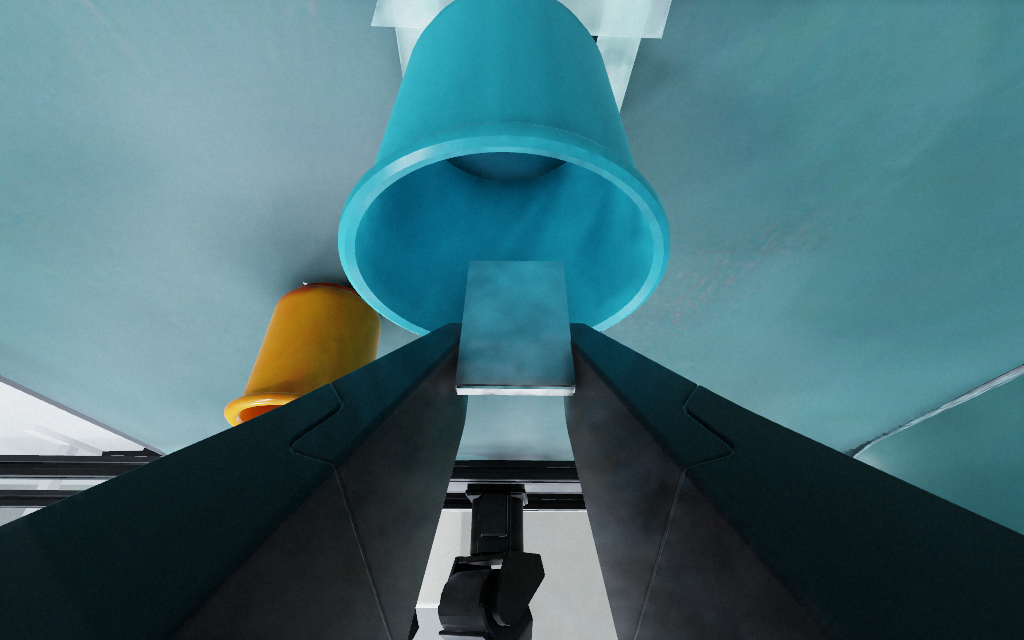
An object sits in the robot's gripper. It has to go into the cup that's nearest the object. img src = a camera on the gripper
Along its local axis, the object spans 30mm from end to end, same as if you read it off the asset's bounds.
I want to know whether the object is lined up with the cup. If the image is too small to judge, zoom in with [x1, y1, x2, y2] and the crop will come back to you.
[220, 0, 780, 560]
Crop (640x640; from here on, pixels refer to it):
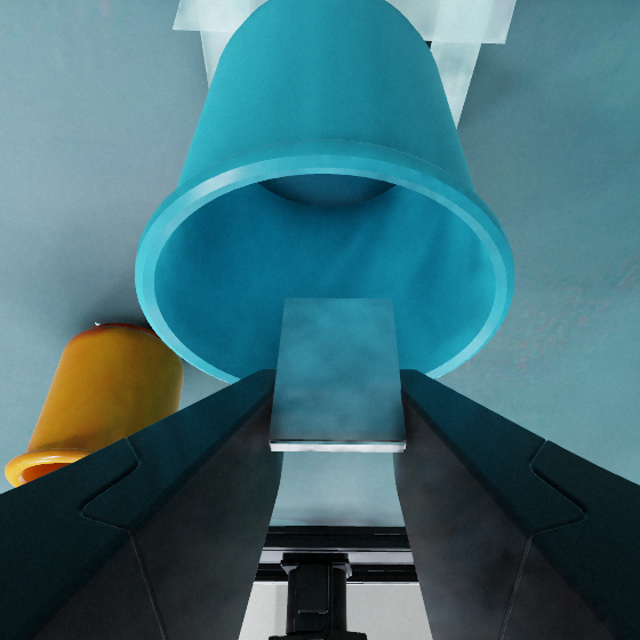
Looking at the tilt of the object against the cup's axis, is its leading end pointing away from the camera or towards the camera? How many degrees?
Away, 10.7 deg
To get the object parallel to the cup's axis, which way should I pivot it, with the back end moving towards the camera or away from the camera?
Away
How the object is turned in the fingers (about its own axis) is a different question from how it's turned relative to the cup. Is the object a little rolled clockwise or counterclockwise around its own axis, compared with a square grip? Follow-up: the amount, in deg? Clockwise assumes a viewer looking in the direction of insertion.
Clockwise, 0.7 deg
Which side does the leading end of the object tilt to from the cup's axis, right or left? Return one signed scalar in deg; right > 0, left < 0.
0.7
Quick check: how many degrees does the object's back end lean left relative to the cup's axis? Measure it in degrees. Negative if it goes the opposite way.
0.7
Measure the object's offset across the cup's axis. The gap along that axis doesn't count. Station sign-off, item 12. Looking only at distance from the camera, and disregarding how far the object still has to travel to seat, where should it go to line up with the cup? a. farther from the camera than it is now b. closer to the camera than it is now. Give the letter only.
b
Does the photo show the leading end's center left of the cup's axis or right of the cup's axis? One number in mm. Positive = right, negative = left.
2
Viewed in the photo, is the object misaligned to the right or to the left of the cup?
Right
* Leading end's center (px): [338, 351]
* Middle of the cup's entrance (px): [325, 316]
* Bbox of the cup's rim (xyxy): [150, 177, 498, 397]
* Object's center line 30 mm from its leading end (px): [337, 491]
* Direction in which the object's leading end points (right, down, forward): [0.01, -0.73, 0.68]
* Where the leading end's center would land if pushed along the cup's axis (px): [337, 335]
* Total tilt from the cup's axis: 10.7 deg
